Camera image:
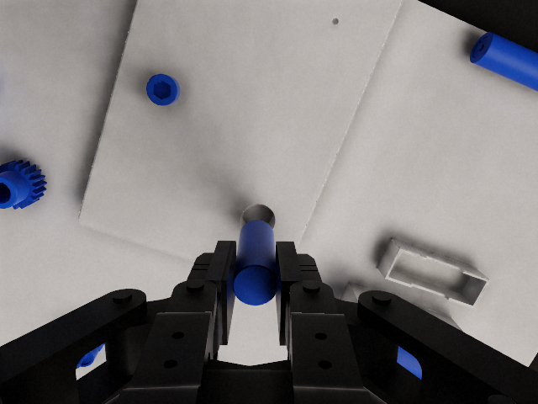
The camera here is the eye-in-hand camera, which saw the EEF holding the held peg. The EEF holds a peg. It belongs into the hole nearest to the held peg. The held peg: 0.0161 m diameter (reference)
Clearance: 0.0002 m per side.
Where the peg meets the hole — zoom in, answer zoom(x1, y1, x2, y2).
zoom(180, 180, 310, 310)
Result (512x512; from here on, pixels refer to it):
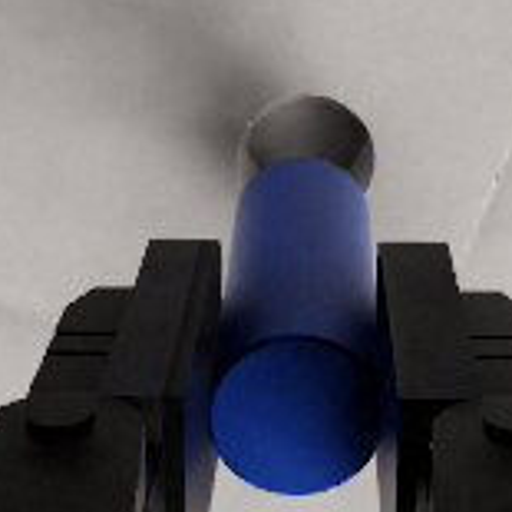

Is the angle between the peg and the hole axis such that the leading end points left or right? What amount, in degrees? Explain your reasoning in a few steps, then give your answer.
Leading end at (302, 219)
30 mm back along its center line: (298, 327)
If it were straight, that would be at (308, 327)
The difference has a component of 9.5 px left
At about 9.91 px/mm, that's 9.5 / 9.91 = 1.0 mm
Its tail end leans asin(1.0 / 30) = 2° that way, so its leading end points right
So: Right, 2°

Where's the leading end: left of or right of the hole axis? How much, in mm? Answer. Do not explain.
Left, 0.9 mm

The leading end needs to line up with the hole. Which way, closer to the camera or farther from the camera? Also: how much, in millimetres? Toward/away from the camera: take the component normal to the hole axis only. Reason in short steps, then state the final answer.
Leading end at (302, 219), hole at (306, 160)
Gap along the axis ≈ 10.4 mm
Pushed straight in, it lands at (301, 189)
Its miss has a component of 29.3 px farther from the camera
Scale that way ≈ 7.6 px/mm
Offset = 29.3 / 7.6 = 3.9 mm
So: Closer, 3.9 mm
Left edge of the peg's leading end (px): (235, 223)
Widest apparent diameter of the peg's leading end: 135 px
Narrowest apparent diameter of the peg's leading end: 126 px
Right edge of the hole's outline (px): (374, 155)
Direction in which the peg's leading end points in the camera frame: [-0.02, -0.28, 0.96]
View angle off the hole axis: 19°
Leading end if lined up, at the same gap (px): (308, 188)
